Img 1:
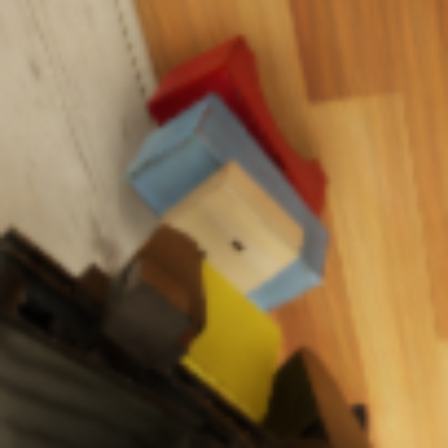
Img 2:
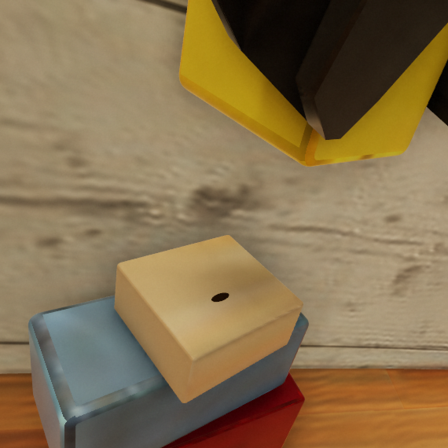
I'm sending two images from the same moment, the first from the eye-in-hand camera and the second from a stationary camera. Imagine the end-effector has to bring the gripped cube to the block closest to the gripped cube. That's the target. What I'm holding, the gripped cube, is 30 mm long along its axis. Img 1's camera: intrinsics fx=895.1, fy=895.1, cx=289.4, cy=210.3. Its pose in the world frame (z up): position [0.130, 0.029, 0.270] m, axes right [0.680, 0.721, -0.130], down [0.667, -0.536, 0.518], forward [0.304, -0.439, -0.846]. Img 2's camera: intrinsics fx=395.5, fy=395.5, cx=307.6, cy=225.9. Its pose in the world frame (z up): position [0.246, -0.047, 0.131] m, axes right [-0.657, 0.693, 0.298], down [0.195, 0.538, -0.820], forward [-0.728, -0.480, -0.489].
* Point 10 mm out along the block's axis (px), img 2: (223, 246)
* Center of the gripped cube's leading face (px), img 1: (197, 321)
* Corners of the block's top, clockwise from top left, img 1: (147, 242), (221, 182), (300, 258), (224, 311)
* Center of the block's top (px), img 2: (214, 283)
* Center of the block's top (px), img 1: (223, 250)
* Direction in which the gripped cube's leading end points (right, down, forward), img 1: [0.15, -0.51, 0.85]
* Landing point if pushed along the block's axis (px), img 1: (230, 229)
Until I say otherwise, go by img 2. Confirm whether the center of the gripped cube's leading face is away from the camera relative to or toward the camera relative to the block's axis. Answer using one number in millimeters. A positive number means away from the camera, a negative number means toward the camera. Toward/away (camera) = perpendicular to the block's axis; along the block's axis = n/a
-1.7
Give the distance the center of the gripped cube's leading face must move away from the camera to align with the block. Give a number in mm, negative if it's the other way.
1.7
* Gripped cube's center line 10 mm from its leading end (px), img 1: (187, 350)
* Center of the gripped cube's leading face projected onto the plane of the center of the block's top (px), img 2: (244, 295)
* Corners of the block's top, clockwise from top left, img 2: (114, 261), (229, 232), (306, 302), (193, 360)
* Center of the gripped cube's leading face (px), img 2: (296, 124)
